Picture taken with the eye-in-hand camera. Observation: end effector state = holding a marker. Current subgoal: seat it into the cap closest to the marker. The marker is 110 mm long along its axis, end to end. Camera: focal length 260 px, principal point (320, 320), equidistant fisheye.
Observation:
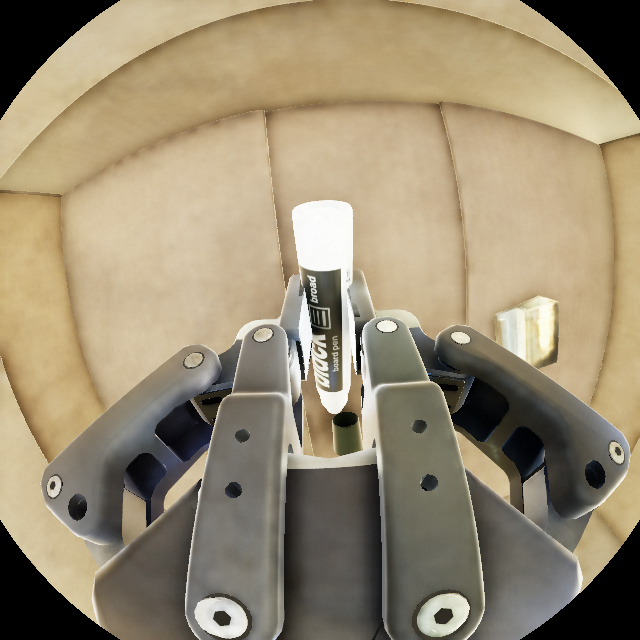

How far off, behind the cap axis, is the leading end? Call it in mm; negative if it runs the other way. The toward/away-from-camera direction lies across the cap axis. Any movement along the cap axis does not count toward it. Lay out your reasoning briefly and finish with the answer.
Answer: Leading end at (334, 408), cap at (345, 419)
Gap along the axis ≈ 6.7 mm
Pushed straight in, it lands at (335, 417)
Its miss has a component of 3.4 px away from the viewer
Scale that way ≈ 1.0 px/mm
Offset = 3.4 / 1.0 = 3.4 mm
Answer: 3.4
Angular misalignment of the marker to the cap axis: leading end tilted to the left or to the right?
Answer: Left
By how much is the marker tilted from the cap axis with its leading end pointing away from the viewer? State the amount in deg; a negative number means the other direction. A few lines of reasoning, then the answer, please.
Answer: If it were straight, the marker would be seen about 56° from end-on
It's seen about 31° from end-on
Its tail end leans 56 - 31 = 25° toward the viewer, so its leading end points away from the viewer
Answer: 25
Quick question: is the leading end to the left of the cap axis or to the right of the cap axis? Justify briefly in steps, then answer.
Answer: Leading end at (334, 408), cap at (345, 419)
Gap along the axis ≈ 6.7 mm
Pushed straight in, it lands at (335, 417)
Its miss has a component of 9.1 px to the left
Scale that way ≈ 1.72 px/mm
Offset = 9.1 / 1.72 = 5.3 mm
Answer: Left
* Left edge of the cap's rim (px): (332, 421)
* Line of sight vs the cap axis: 53 degrees
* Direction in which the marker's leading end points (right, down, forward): [0.07, 0.77, 0.63]
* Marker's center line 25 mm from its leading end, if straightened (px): (329, 369)
